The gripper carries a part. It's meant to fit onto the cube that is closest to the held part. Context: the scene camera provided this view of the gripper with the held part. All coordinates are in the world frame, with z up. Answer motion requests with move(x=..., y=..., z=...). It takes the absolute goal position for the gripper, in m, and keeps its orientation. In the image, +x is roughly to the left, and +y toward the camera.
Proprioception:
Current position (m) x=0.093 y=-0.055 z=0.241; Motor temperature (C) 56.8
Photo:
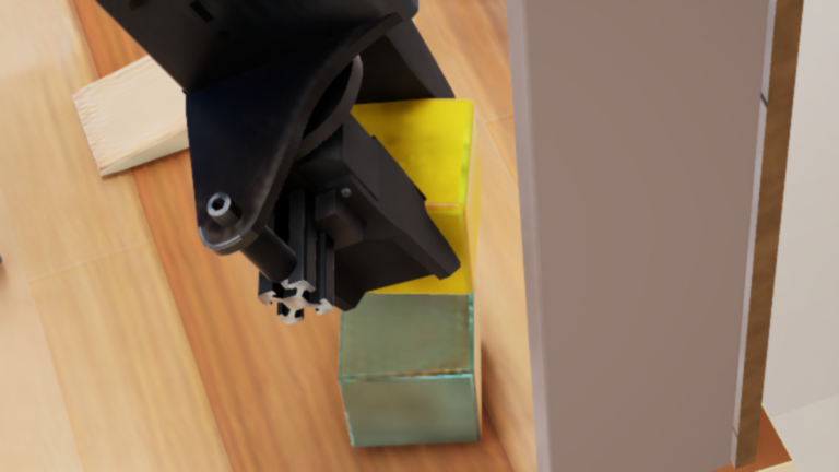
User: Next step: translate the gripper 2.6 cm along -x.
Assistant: move(x=0.067, y=-0.055, z=0.241)
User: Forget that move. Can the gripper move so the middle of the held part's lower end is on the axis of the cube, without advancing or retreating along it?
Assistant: move(x=0.096, y=-0.052, z=0.241)
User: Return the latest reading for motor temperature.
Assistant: 56.8 C
